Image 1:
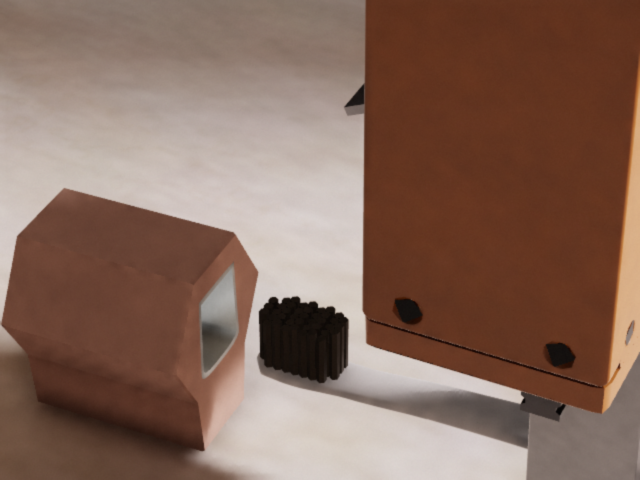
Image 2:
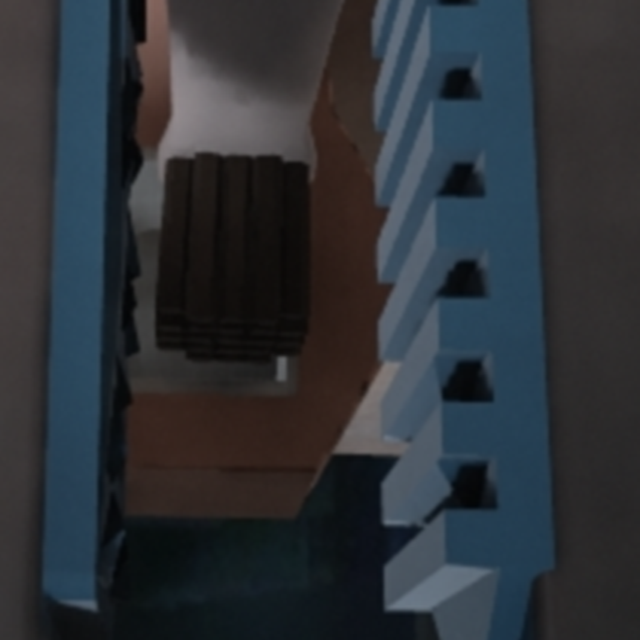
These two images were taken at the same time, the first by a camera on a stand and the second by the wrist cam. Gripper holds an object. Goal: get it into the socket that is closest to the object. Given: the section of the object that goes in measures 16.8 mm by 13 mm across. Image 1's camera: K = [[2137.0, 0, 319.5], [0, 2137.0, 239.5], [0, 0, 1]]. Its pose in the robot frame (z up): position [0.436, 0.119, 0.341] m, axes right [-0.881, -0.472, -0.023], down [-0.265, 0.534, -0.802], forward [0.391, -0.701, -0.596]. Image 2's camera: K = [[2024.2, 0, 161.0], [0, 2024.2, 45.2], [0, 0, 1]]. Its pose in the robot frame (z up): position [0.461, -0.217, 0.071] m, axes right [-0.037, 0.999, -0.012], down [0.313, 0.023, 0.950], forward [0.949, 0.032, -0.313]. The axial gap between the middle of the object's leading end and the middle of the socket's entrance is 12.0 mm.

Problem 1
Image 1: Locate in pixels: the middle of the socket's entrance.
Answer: [218, 321]
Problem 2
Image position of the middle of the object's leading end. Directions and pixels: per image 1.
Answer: [260, 331]
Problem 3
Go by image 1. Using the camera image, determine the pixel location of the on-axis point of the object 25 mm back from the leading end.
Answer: [360, 360]
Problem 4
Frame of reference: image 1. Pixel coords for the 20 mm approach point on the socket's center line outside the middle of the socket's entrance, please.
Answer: [296, 343]
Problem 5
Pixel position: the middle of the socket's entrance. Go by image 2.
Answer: [201, 267]
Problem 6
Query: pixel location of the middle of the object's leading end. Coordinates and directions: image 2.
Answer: [230, 271]
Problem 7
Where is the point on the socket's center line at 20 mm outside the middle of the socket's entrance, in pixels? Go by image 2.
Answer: [201, 217]
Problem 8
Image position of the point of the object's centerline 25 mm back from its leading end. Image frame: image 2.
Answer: [238, 198]
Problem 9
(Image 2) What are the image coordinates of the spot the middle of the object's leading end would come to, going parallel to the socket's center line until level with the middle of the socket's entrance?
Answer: [228, 298]
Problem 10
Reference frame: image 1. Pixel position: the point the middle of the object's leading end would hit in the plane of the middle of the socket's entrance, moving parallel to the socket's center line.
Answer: [213, 318]
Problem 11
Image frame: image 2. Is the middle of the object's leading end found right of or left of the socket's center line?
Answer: right
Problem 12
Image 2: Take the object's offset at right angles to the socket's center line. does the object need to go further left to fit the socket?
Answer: yes
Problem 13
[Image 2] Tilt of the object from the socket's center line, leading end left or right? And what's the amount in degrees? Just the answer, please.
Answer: 0°
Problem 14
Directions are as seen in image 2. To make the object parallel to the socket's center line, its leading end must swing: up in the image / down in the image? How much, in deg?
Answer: 0°
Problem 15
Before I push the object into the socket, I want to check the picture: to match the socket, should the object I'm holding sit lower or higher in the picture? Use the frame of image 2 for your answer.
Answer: higher
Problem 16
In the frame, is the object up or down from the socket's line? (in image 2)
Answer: It's down from the line in the frame.
